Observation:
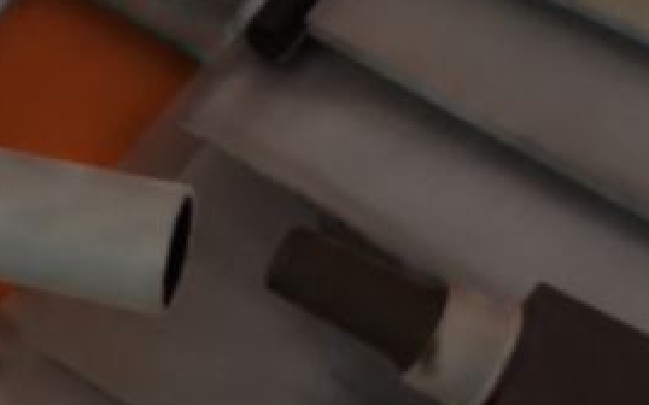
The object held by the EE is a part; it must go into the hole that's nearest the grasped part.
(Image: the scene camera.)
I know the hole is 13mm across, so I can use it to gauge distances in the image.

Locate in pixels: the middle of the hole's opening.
(178, 251)
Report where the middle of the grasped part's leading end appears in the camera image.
(279, 255)
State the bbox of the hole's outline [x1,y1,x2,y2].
[162, 195, 193, 307]
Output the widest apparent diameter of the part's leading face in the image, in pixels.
73
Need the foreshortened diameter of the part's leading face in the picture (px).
13
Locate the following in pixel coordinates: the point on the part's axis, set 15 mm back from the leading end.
(396, 314)
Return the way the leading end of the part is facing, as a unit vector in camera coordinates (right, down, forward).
[-0.87, -0.45, -0.20]
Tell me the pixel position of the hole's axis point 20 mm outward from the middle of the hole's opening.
(349, 287)
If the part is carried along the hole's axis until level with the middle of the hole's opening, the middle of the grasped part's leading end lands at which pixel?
(179, 234)
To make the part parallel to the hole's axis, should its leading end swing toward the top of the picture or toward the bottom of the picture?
Down
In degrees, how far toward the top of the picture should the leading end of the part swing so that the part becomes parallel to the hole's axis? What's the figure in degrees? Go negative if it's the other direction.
-15
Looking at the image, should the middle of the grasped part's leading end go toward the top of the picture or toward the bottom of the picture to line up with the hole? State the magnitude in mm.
2 mm down
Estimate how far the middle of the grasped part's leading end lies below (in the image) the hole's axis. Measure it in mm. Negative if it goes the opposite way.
-2
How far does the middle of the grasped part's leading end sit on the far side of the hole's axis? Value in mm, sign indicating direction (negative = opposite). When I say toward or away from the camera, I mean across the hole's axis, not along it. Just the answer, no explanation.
-2
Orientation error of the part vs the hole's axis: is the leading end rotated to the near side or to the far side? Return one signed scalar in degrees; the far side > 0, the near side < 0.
-19
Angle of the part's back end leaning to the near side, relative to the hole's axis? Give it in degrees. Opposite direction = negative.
-19
